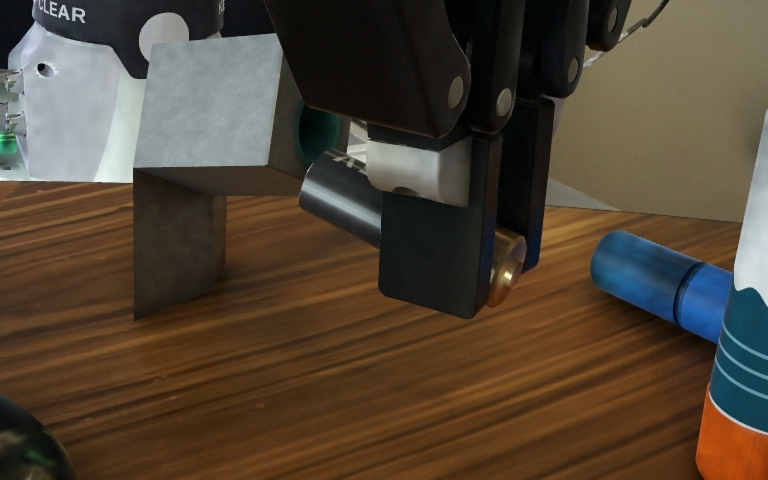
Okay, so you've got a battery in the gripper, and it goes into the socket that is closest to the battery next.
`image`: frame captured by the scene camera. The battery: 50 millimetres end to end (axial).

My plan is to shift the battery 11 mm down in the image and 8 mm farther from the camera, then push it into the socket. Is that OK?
No. That move goes the wrong way. Tilt the battery's rear end 23° up in the image and 6° closer to the camera, pivoting on its leading end. Shift the battery 11 mm up in the image and 8 mm farther from the camera. Then slide it straight in.
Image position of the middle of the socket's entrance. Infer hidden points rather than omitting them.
[317, 126]
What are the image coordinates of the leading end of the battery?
[316, 178]
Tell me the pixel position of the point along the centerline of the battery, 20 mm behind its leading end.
[394, 215]
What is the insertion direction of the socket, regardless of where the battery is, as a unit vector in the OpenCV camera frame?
[-0.84, -0.02, 0.54]
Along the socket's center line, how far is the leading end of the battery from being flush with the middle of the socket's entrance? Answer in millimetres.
5 mm
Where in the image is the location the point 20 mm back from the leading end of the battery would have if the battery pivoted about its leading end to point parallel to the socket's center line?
[395, 177]
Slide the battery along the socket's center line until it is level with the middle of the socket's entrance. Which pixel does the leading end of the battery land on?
[297, 178]
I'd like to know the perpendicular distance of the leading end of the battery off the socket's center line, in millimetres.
14
